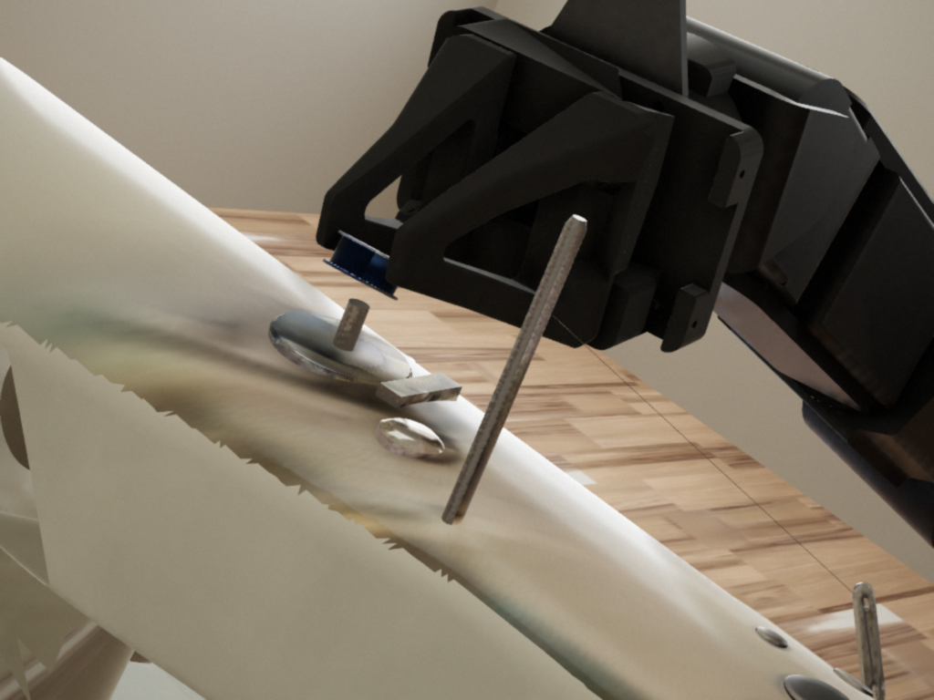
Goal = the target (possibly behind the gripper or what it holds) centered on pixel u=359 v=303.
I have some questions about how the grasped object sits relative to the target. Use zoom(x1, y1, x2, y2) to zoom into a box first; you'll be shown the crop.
zoom(280, 210, 410, 340)
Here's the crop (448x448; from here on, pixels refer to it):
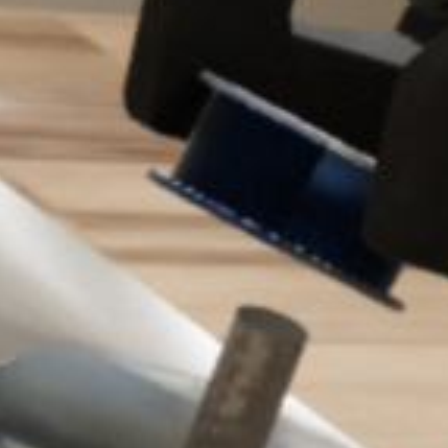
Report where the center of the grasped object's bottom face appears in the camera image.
(273, 245)
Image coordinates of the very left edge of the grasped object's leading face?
(144, 176)
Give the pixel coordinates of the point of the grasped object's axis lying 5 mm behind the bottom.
(306, 184)
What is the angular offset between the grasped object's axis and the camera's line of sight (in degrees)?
89 deg
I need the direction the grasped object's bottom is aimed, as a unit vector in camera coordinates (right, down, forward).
[-0.47, 0.88, 0.02]
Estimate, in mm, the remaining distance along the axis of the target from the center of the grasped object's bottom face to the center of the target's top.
5.0 mm
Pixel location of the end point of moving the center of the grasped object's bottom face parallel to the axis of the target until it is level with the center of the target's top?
(249, 306)
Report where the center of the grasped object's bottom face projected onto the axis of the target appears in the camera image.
(296, 262)
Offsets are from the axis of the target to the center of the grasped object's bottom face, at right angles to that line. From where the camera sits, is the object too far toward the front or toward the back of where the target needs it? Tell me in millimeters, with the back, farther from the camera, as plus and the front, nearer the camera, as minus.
+1.7 mm
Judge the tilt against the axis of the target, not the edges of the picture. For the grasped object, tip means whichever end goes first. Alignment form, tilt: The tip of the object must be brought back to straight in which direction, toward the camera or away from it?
The tip must be brought back 17° away from the camera.
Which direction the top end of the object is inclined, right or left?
It is inclined to the right.
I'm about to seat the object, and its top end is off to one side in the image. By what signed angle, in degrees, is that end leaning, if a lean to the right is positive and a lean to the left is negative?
7°
